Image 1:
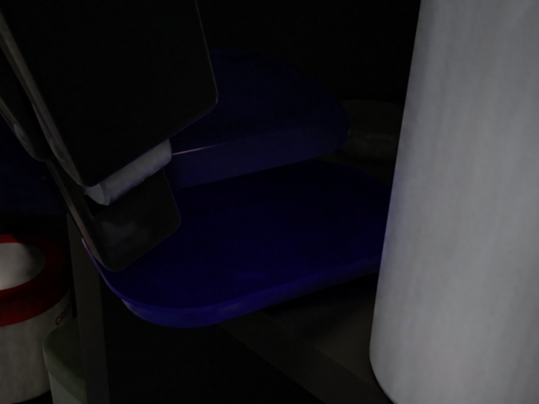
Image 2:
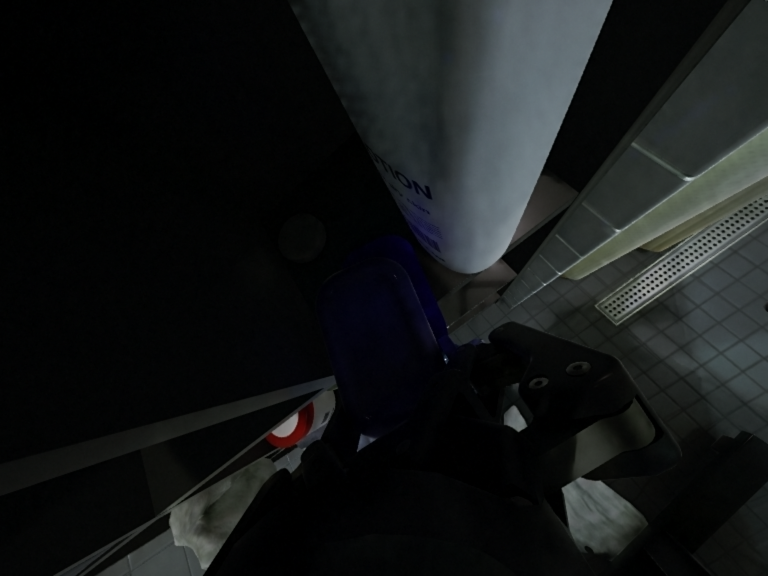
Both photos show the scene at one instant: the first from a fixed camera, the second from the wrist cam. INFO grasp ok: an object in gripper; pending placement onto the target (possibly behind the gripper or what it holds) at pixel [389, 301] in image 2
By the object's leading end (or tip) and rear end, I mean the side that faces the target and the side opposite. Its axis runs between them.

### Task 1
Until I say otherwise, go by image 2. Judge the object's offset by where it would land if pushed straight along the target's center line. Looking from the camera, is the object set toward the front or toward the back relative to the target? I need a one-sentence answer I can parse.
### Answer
It is set toward the front.

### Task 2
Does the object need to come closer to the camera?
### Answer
No.

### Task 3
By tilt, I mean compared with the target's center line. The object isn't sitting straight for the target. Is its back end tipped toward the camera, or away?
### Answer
Toward

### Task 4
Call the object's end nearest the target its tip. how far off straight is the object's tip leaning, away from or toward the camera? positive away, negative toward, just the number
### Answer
+6°
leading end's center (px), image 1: (160, 123)
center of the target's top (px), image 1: (260, 219)
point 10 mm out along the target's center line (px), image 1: (261, 192)
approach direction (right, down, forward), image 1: [-0.05, 0.88, 0.47]
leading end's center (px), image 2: (378, 341)
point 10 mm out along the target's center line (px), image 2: (385, 299)
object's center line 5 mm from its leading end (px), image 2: (376, 341)
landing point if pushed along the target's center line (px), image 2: (393, 341)
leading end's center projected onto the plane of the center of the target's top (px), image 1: (163, 228)
